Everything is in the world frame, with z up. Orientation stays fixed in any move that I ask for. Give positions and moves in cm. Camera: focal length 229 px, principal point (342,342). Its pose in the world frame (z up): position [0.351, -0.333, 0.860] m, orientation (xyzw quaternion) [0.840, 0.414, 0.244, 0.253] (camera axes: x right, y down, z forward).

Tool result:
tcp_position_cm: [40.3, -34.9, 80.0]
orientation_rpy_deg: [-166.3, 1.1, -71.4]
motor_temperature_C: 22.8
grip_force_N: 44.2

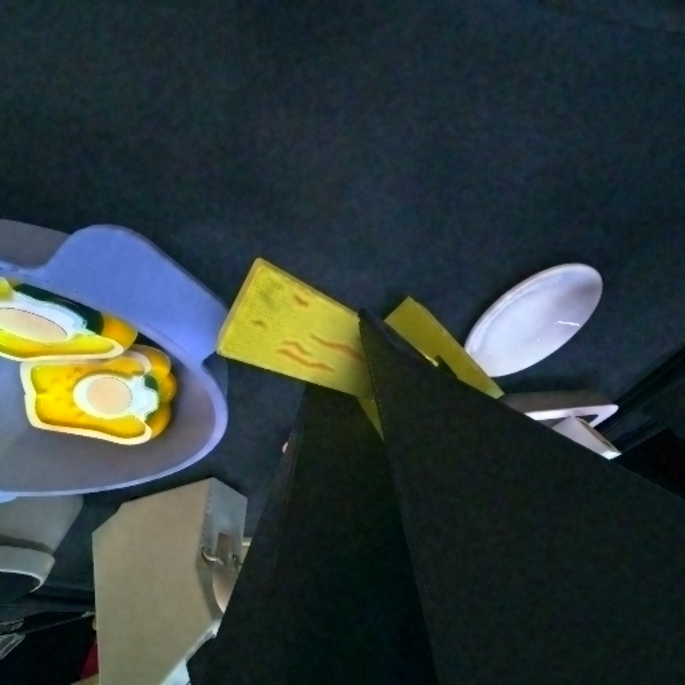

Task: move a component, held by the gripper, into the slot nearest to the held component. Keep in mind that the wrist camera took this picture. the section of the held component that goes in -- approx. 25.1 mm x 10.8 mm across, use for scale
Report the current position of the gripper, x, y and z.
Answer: [40.3, -34.9, 80.0]

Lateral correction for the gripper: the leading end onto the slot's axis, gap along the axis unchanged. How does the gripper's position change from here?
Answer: [0.0, 0.1, 0.2]

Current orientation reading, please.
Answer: [-166.3, 1.1, -71.4]
